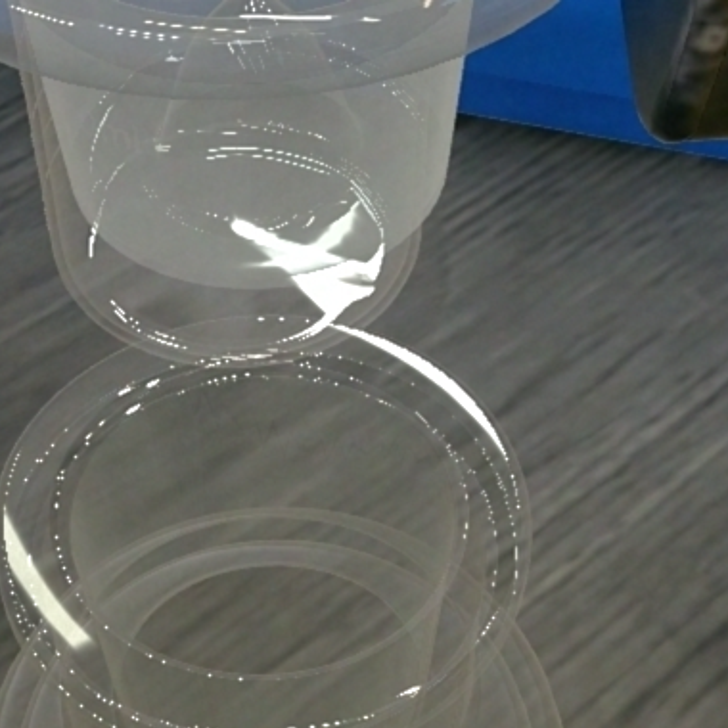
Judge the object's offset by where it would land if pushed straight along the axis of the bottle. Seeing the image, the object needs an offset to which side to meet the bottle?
The left
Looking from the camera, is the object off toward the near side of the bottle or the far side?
Far side
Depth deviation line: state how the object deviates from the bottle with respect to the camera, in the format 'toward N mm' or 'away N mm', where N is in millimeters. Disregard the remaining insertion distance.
away 11.3 mm
